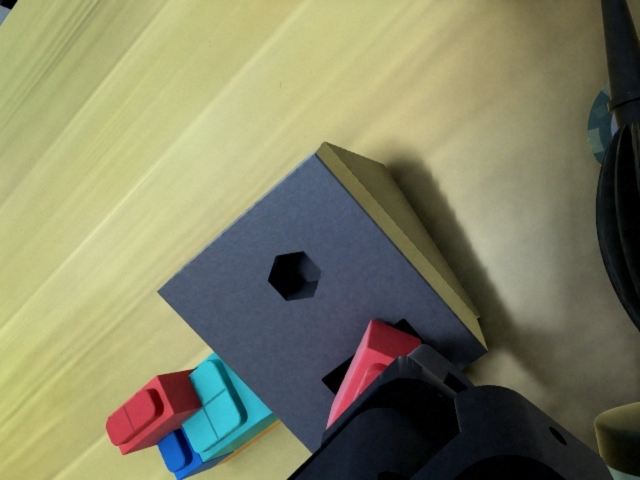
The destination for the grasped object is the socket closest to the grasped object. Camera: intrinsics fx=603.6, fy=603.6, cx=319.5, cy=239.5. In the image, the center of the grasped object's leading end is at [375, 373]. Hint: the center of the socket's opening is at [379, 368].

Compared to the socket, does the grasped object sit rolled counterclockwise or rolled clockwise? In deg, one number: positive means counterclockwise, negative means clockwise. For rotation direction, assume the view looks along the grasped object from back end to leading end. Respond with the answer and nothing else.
27

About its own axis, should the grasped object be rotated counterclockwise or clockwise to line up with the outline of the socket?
Clockwise

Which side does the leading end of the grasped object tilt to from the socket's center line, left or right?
Right

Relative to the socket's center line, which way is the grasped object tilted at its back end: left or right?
Left

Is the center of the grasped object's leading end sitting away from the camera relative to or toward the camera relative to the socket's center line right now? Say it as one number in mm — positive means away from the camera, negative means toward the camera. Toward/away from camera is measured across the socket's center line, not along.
0

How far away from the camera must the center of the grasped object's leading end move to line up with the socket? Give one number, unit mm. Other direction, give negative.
0

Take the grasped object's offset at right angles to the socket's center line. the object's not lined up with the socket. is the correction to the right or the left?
to the right

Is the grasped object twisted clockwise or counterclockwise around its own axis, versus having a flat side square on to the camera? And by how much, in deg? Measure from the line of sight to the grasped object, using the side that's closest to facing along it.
Clockwise, 16°
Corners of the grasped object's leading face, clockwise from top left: [371, 318], [421, 339], [378, 425], [331, 405]
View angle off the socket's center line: 28°
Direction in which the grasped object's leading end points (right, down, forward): [0.15, -0.26, 0.95]
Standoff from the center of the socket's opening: 2 mm
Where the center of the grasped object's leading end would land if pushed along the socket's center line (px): [375, 370]
